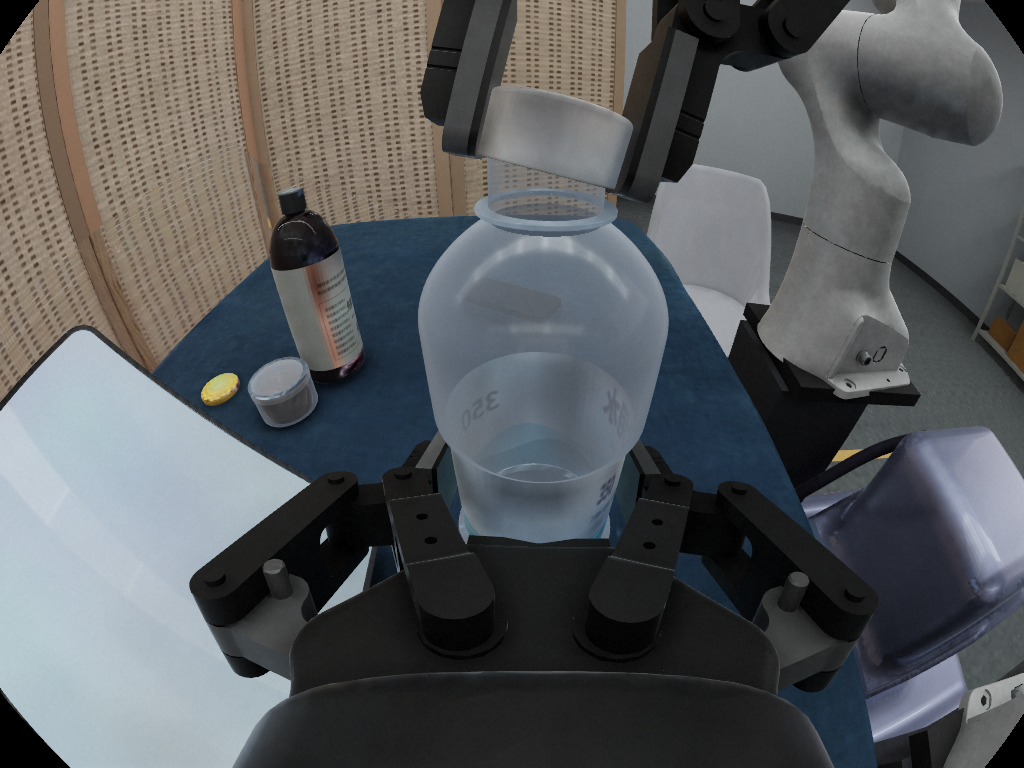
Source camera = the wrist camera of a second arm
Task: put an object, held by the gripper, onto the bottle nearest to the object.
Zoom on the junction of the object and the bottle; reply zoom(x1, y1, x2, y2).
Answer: zoom(390, 20, 650, 280)
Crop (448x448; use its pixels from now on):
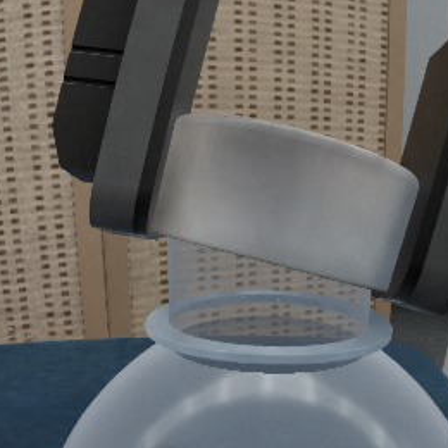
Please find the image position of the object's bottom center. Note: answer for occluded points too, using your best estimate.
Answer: [268, 257]
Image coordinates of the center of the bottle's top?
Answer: [268, 316]
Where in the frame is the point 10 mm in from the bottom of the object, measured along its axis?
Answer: [289, 181]
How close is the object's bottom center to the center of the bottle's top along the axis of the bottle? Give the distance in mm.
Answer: 7.8 mm
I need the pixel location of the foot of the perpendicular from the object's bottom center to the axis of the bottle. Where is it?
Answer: [269, 257]
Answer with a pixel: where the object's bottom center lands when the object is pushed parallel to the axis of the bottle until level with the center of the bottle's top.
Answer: [267, 316]
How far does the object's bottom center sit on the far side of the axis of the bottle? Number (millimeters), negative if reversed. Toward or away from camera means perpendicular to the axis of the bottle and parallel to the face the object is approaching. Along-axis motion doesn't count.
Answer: 0.1
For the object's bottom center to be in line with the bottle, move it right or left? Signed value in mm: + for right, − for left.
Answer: 0.2
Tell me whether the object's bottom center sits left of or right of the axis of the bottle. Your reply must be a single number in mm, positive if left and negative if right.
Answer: 0.2
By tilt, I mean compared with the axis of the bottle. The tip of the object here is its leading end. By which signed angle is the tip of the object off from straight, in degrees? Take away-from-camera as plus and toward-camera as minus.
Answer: -8°
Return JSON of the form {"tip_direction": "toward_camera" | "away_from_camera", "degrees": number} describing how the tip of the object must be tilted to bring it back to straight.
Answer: {"tip_direction": "away_from_camera", "degrees": 8}
